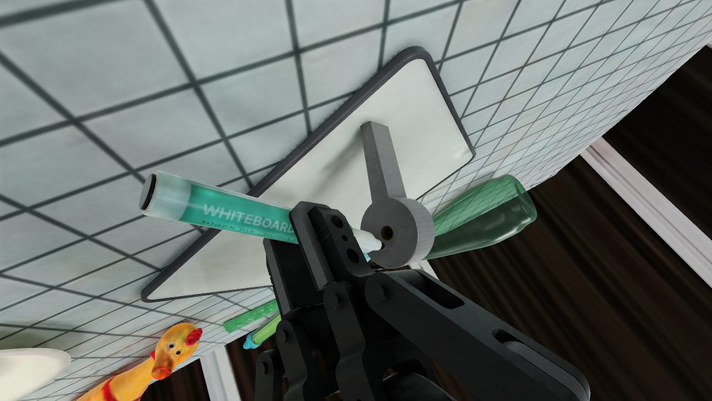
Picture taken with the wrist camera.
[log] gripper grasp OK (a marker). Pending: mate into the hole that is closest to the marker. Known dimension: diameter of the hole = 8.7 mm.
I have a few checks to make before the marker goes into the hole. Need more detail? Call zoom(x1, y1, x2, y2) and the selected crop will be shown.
zoom(330, 210, 430, 310)
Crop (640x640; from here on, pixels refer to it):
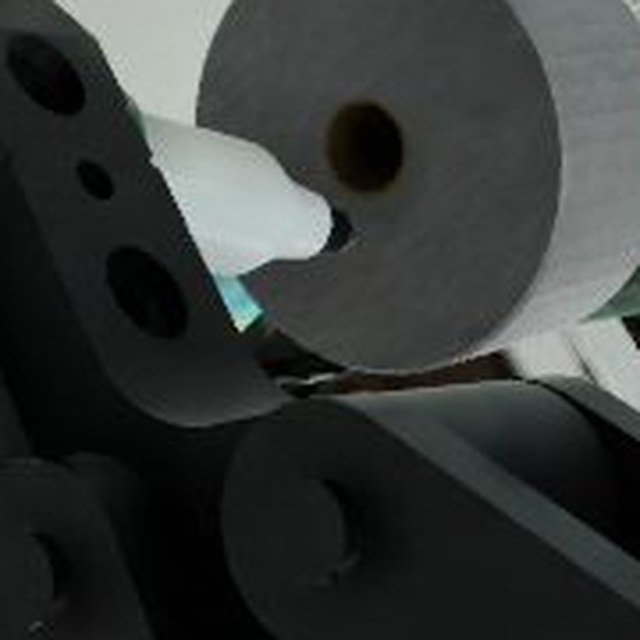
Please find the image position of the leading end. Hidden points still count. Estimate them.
[352, 235]
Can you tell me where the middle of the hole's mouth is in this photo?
[364, 147]
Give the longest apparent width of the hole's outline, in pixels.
92
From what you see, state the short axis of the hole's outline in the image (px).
74
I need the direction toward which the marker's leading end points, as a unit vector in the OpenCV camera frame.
[0.69, 0.25, 0.68]
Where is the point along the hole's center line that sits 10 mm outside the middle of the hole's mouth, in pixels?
[301, 156]
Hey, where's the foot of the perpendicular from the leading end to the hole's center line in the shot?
[343, 150]
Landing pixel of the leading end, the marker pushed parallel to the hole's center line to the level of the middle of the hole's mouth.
[373, 231]
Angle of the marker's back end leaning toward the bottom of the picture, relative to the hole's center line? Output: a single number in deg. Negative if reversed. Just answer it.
-15
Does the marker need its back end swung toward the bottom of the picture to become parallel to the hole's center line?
Yes
